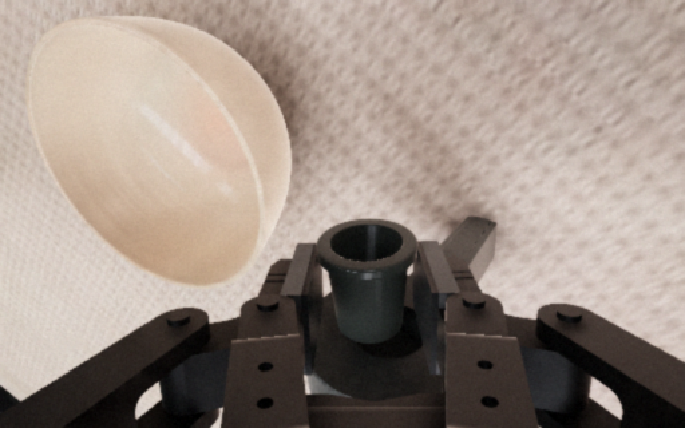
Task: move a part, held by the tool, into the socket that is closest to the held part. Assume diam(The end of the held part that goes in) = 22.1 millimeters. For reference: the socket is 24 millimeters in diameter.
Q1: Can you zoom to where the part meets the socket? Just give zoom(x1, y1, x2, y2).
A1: zoom(250, 150, 450, 350)
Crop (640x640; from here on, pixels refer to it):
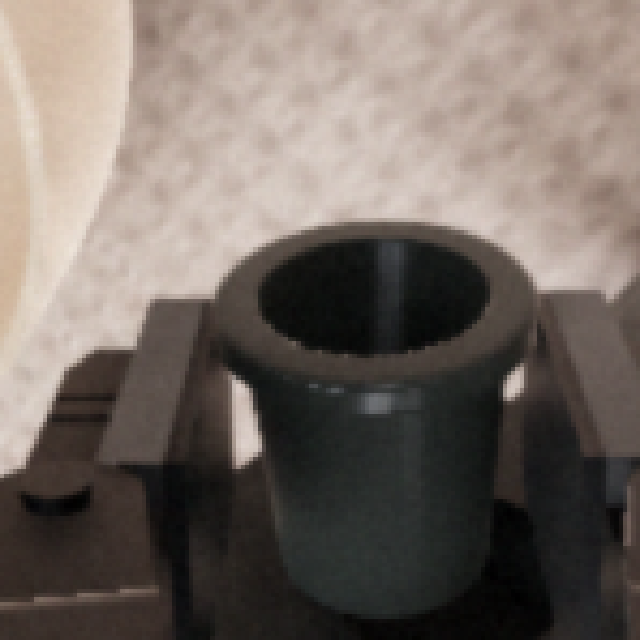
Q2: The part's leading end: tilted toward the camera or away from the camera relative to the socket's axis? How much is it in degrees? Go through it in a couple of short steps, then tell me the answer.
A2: If it were straight, the part would be seen about 46° from end-on
It's seen about 50° from end-on
Its tail end leans 50 - 46 = 4° away from the camera, so its leading end points toward the camera
So: toward, 4°
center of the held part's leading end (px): (384, 555)
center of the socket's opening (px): (450, 573)
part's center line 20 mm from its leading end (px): (377, 388)
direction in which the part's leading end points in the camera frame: [0.06, 0.89, 0.46]
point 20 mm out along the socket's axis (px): (442, 419)
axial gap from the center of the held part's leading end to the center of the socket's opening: 3.0 mm
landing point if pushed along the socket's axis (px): (386, 577)
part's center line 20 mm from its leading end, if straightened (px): (372, 398)
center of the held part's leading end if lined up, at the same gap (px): (449, 551)
